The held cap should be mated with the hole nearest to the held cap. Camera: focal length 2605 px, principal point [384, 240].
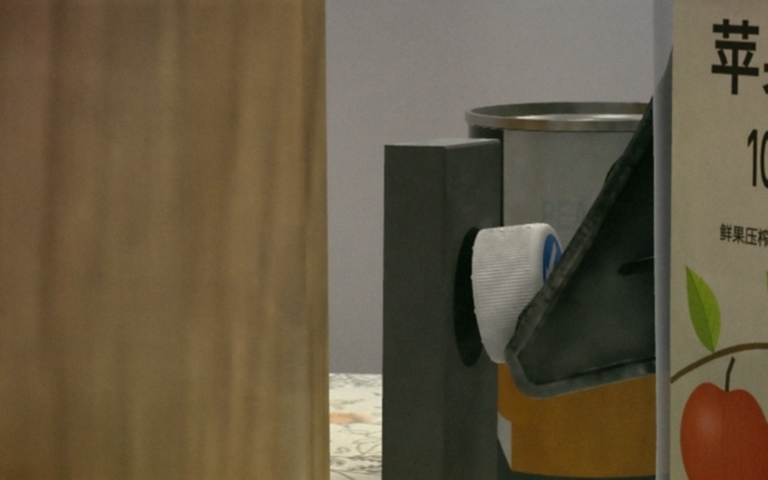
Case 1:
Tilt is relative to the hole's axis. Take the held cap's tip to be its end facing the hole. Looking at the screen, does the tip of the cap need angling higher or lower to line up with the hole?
Higher
